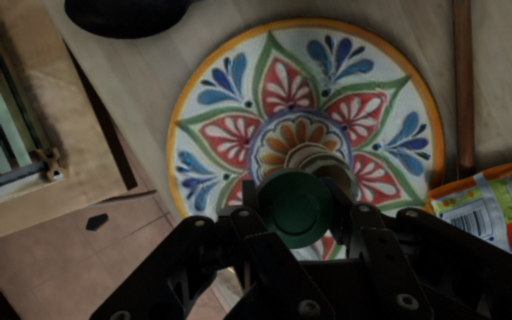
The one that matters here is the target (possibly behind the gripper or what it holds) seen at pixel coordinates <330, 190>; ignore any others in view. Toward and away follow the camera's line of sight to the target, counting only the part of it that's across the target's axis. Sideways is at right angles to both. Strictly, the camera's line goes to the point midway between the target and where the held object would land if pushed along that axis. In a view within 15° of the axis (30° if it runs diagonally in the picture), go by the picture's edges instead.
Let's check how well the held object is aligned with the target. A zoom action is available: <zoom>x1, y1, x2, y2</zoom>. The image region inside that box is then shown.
<zoom>200, 90, 410, 300</zoom>
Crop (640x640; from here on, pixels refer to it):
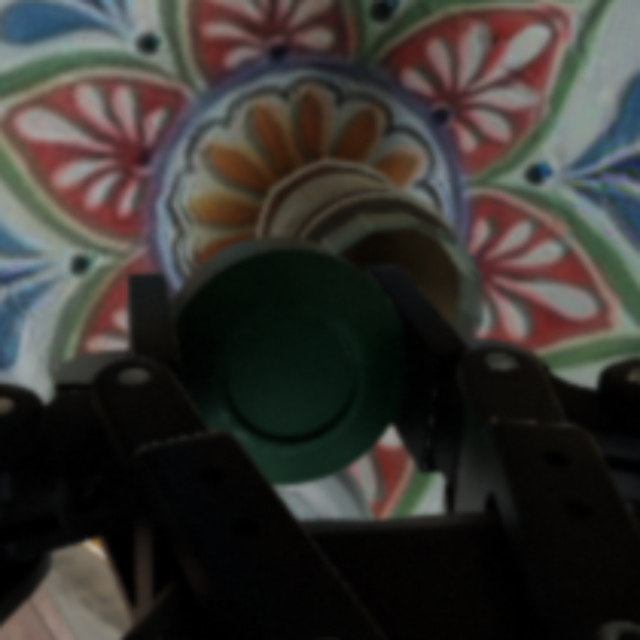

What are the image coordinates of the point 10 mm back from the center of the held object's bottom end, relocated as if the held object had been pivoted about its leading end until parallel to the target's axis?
(277, 359)

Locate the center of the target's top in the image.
(398, 306)

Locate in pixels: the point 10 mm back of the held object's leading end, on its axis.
(282, 361)

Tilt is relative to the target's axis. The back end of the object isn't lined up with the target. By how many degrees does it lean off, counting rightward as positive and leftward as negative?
+3°

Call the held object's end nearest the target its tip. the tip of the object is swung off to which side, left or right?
left

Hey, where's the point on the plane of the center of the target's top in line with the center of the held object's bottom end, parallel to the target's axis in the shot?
(265, 320)

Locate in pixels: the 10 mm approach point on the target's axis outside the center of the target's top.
(410, 319)

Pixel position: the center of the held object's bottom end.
(272, 343)

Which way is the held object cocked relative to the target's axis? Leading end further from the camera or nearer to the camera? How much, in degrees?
4° nearer

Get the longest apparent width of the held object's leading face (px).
220

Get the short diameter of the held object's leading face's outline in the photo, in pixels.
208

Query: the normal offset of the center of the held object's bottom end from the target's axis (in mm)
26.3

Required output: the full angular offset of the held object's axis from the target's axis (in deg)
5
